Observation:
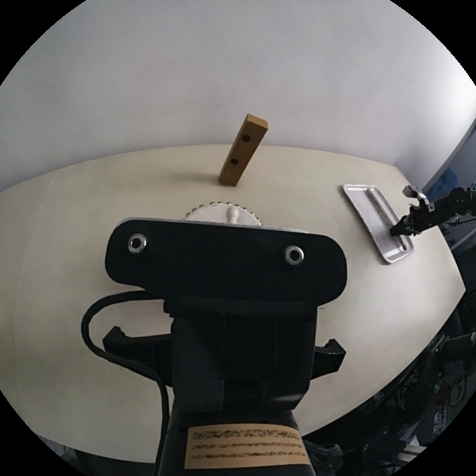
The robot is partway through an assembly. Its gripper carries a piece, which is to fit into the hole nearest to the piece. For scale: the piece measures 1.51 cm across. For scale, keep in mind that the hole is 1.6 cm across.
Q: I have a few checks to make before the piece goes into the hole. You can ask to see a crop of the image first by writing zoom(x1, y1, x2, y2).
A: zoom(180, 90, 330, 240)
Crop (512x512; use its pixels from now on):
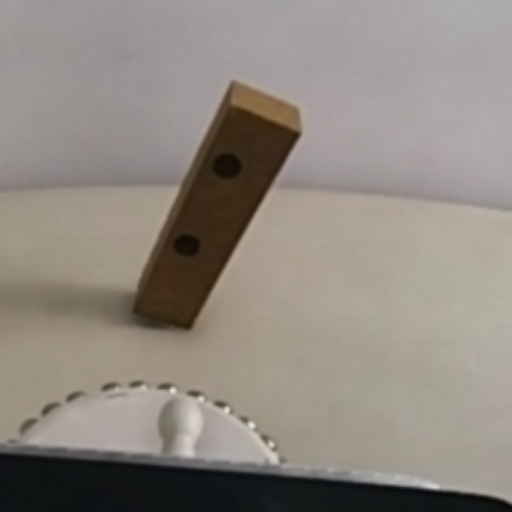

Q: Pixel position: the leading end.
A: (181, 399)

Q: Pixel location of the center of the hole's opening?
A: (226, 166)

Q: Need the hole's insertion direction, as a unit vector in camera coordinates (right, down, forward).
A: [0.06, -0.84, 0.53]

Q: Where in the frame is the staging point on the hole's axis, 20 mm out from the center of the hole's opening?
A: (225, 184)

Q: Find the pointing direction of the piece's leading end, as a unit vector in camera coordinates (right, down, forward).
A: [0.06, -0.93, 0.35]

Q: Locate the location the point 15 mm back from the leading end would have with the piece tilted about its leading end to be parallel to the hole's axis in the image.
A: (178, 433)

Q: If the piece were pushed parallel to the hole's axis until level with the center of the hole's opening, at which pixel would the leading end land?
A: (209, 155)

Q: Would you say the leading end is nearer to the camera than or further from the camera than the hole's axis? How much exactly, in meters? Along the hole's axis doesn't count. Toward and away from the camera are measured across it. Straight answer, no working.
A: Nearer, 0.006 m

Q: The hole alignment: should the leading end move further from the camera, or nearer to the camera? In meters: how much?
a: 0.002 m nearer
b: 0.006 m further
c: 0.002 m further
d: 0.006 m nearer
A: b
